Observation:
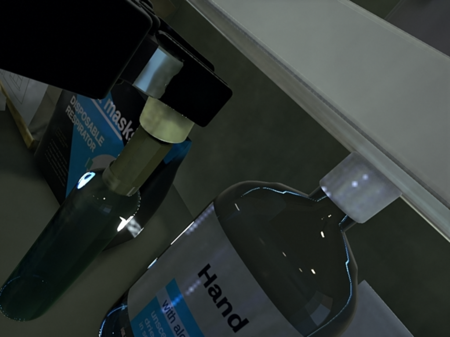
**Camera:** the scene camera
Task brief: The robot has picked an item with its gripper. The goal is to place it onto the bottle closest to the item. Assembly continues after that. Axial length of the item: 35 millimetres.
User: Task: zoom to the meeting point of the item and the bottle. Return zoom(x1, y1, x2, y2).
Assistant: zoom(110, 70, 210, 170)
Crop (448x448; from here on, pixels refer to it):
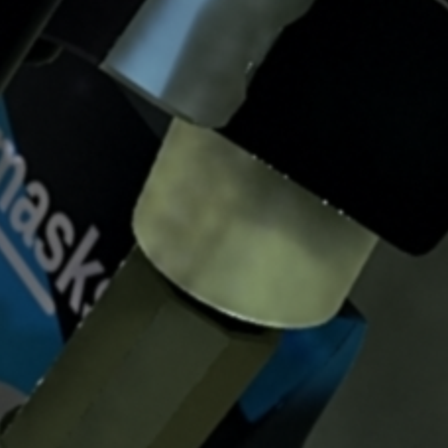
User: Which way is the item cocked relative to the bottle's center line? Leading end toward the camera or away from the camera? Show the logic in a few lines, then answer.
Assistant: If it were straight, the item would be seen about 68° from end-on
It's seen about 64° from end-on
Its back end leans 68 - 64 = 4° toward the camera, so its leading end points away from the camera
=> Away
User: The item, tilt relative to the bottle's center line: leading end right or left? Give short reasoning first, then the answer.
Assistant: Leading end at x=236, y=266
10 mm back along its center line: x=269, y=193
If it were straight, that would be at x=285, y=200
The difference has a component of 16.5 px left
At about 9.29 px/mm, that's 16.5 / 9.29 = 1.8 mm
Its back end leans asin(1.8 / 10) = 10° that way, so its leading end points right
=> Right
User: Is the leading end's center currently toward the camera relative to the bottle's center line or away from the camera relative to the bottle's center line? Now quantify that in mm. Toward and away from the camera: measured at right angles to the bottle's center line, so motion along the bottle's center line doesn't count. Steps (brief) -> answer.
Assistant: Leading end at x=236, y=266, bottle at x=213, y=284
Gap along the axis ≈ 4.1 mm
Pushed straight on, it lands at x=216, y=293
Its miss has a component of 5.3 px toward the camera
Scale that way ≈ 3.43 px/mm
Offset = 5.3 / 3.43 = 1.5 mm
=> Toward, 1.5 mm
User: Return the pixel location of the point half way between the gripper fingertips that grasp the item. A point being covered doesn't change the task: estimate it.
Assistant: x=445, y=111
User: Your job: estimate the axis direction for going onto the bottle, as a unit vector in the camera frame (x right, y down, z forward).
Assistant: [-0.64, 0.69, 0.34]
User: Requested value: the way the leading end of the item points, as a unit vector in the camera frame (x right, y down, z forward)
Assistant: [-0.49, 0.75, 0.45]
